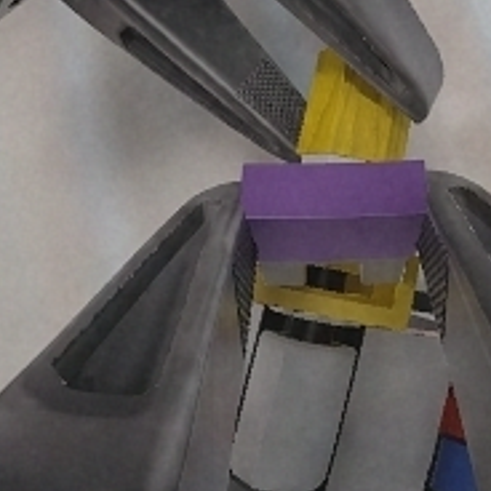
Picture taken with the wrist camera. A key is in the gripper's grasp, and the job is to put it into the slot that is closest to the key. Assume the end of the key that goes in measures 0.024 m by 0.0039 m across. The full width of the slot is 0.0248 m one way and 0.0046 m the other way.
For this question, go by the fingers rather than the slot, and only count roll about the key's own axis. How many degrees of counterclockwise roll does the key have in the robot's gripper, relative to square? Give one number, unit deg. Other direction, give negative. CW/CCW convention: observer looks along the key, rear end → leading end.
-2

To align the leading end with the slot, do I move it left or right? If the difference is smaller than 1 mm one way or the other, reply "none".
none
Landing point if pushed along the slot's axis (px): [330, 279]

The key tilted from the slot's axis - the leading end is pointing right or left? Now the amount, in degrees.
Right, 5°

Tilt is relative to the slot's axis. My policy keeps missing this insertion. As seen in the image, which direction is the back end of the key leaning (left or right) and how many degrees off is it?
Left, 5 degrees
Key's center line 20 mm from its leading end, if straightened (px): [346, 283]
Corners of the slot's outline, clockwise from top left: [270, 249], [399, 276], [392, 308], [262, 282]
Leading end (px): [332, 280]
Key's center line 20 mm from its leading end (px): [333, 245]

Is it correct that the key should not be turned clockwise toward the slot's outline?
No

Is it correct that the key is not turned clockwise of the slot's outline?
Yes

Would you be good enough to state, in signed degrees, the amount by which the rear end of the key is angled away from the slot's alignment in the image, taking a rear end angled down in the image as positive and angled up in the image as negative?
-18°

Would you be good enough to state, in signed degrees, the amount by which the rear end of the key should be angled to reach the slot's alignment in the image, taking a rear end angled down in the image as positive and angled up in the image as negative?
+18°
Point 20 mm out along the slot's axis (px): [344, 283]
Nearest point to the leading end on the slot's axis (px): [333, 280]
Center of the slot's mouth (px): [331, 280]
